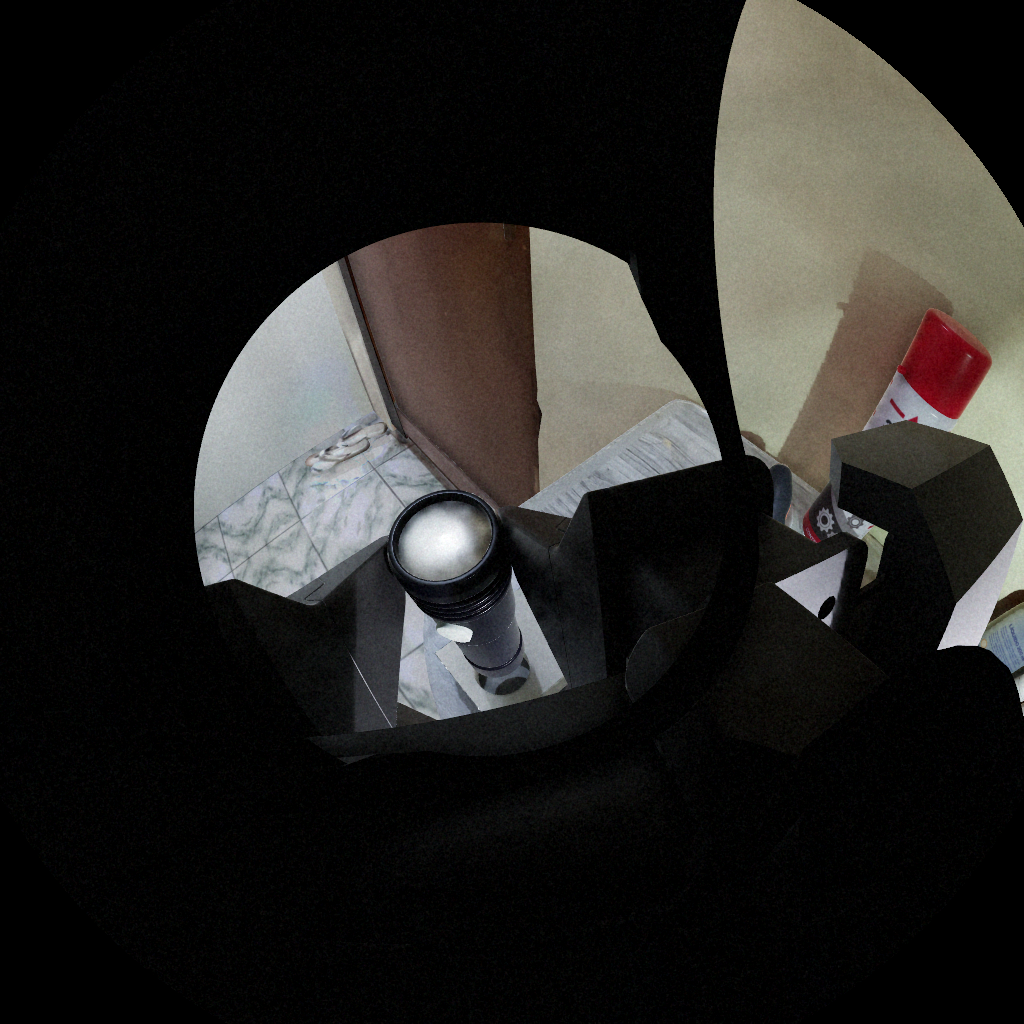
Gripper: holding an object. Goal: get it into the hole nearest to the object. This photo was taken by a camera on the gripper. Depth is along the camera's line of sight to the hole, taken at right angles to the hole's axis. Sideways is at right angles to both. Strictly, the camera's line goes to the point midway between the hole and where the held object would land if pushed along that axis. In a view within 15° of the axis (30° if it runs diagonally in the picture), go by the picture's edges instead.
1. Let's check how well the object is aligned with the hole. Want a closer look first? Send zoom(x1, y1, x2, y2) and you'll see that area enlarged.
zoom(400, 530, 630, 760)
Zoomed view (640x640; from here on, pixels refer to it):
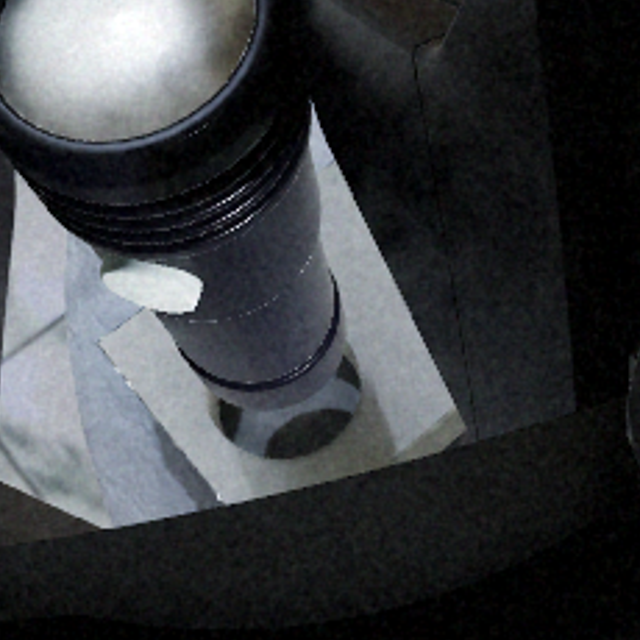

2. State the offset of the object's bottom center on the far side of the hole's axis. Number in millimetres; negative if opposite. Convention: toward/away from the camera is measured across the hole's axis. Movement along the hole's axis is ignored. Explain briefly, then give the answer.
Bottom at (266, 334), hole at (281, 383)
Gap along the axis ≈ 20.6 mm
Pushed straight in, it lands at (279, 363)
Its miss has a component of 18.6 px farther from the camera
Scale that way ≈ 5.06 px/mm
Offset = 18.6 / 5.06 = 3.7 mm
So: 3.7

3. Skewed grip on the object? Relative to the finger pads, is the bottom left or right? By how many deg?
right, 1°

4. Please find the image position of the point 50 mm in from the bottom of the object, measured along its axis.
(216, 231)

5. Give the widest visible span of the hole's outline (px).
158 px

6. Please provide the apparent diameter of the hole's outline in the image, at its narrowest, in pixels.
149 px

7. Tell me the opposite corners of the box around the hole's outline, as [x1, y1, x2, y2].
[203, 308, 361, 459]

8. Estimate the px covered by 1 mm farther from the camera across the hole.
5.1

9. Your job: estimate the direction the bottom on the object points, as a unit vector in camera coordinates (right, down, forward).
[0.09, 0.58, 0.81]

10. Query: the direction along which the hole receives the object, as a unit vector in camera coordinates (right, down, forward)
[0.08, 0.58, 0.81]
